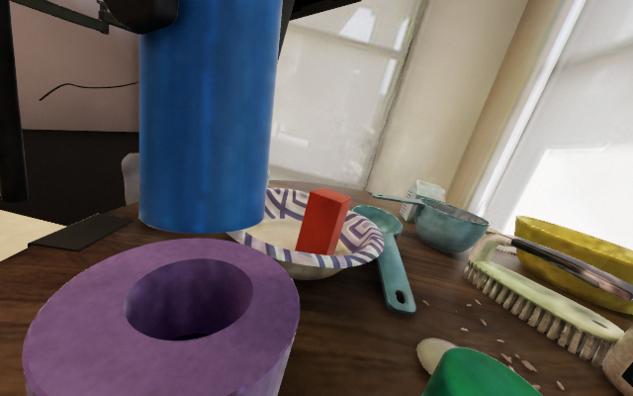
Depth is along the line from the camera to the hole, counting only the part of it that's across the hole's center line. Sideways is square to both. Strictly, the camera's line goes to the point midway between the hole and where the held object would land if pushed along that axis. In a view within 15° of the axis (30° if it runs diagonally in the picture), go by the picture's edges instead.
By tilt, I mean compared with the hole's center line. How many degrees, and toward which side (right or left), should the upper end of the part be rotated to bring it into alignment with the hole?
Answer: 5° to the right

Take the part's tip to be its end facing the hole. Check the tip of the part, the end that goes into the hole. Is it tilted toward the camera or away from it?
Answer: Toward the camera

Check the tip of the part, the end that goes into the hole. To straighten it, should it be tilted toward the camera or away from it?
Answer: Away from it
